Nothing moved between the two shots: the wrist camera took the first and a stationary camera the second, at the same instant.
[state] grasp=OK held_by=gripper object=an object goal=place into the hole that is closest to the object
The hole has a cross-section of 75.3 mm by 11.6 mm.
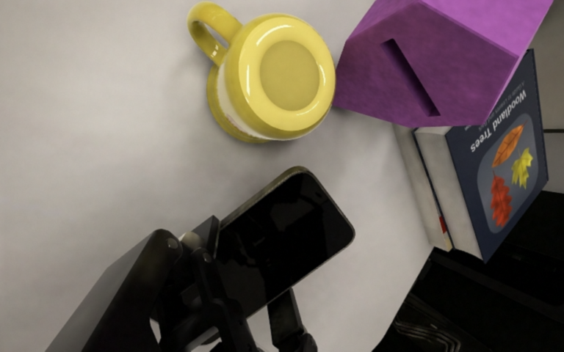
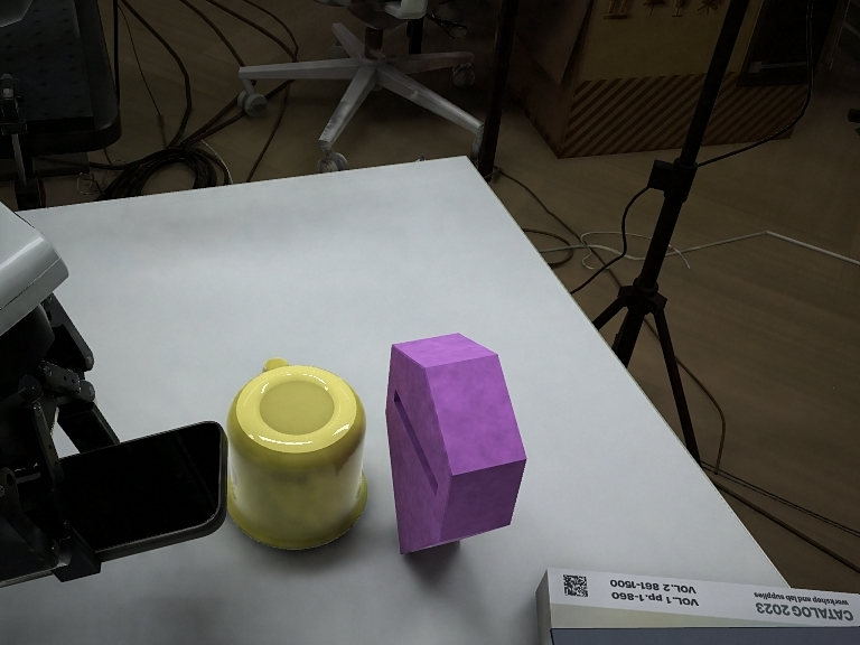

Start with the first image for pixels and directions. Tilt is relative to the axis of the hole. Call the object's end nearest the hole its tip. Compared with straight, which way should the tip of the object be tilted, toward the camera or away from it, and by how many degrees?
Away from the camera, 7°

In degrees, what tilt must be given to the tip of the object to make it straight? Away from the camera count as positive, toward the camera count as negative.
+7°

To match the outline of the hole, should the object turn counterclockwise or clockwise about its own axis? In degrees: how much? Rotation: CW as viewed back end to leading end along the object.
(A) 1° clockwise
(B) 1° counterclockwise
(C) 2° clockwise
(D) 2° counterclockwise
C

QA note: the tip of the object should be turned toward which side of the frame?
Left

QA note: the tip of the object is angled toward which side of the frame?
Right

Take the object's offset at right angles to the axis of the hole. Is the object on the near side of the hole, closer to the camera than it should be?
Yes

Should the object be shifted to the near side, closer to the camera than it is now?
No
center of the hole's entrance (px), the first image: [412, 82]
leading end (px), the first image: [333, 200]
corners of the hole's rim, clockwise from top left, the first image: [379, 44], [393, 37], [441, 115], [426, 116]
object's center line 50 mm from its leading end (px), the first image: [274, 244]
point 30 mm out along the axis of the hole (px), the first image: [391, 113]
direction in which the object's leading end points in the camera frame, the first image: [0.79, -0.61, -0.08]
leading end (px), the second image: [225, 471]
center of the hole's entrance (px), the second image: [414, 440]
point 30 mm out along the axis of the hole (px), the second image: [364, 451]
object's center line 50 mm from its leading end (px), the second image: [136, 493]
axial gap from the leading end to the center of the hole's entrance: 107.8 mm
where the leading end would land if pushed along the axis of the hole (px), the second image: [413, 432]
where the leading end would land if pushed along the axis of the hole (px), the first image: [414, 77]
